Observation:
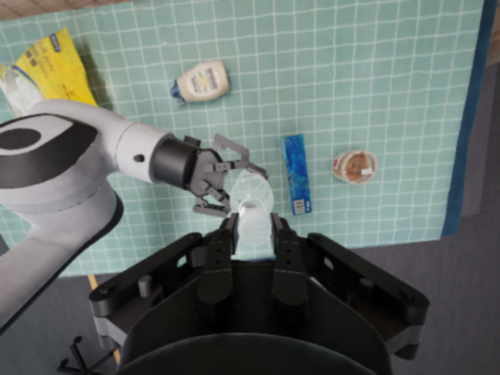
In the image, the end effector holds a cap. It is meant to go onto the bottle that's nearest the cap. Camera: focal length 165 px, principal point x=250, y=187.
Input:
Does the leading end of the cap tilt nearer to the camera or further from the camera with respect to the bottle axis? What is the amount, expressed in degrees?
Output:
0°
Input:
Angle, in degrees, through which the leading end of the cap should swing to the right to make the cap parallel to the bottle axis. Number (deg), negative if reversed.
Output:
-1
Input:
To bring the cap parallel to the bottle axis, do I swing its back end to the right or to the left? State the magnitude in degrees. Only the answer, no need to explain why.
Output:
right, 1°
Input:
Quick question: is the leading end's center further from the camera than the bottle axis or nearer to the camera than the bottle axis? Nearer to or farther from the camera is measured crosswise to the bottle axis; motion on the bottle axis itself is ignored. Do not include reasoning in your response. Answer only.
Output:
further
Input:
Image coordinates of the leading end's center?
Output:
x=254, y=224
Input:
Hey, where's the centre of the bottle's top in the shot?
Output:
x=251, y=215
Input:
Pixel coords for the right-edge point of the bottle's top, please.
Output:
x=264, y=215
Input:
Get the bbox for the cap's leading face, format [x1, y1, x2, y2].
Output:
[238, 208, 270, 238]
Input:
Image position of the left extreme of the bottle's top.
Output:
x=239, y=215
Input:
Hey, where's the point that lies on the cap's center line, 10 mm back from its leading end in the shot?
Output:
x=254, y=228
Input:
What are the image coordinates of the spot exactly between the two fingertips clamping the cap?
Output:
x=254, y=224
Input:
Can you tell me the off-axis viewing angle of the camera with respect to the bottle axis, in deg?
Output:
22°
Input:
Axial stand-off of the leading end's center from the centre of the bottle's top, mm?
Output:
Can't tell exactly from this far: about 9 to 28 mm. A closer look would settle it.
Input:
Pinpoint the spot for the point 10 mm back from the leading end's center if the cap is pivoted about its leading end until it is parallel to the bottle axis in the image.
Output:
x=254, y=229
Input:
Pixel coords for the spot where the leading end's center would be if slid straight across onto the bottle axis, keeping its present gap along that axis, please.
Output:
x=251, y=222
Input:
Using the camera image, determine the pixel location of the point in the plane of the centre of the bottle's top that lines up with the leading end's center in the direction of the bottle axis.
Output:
x=254, y=217
